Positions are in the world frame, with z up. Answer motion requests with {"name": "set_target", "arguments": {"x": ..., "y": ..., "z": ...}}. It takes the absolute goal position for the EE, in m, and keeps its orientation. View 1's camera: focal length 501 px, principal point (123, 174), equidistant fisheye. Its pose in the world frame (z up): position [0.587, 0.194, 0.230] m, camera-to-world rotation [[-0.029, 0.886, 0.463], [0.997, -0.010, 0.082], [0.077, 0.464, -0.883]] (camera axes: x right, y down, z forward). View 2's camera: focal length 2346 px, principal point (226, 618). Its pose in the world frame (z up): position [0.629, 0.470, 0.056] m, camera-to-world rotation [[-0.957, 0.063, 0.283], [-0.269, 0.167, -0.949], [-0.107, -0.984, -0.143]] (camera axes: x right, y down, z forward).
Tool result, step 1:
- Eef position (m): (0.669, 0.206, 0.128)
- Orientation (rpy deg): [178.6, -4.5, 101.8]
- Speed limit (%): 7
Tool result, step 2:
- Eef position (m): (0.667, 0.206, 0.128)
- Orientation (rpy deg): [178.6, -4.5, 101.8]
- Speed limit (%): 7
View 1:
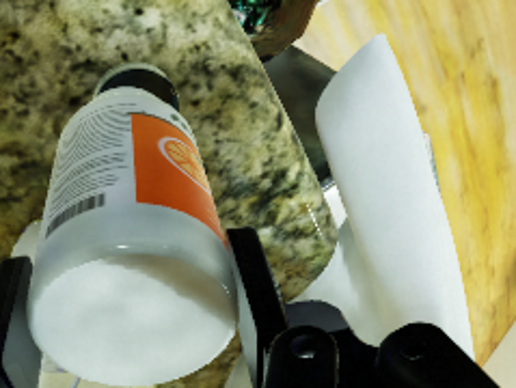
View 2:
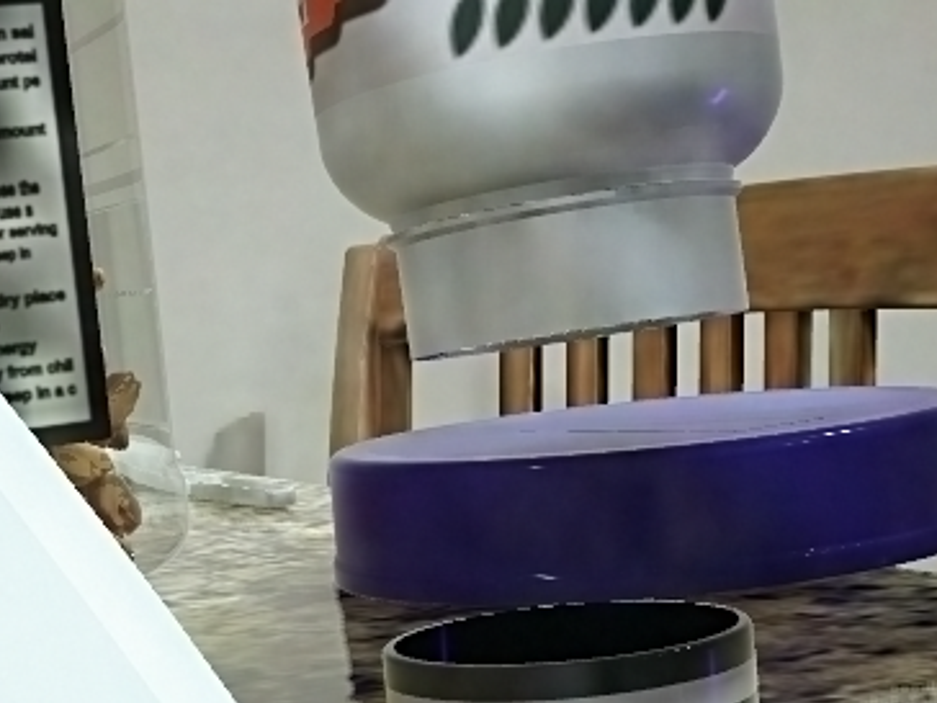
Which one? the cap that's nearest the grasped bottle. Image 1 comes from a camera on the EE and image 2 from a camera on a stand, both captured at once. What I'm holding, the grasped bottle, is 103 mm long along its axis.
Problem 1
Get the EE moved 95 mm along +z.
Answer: {"name": "set_target", "arguments": {"x": 0.667, "y": 0.206, "z": 0.223}}

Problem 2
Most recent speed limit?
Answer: 7%

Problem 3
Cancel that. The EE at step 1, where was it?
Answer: (0.669, 0.206, 0.128)
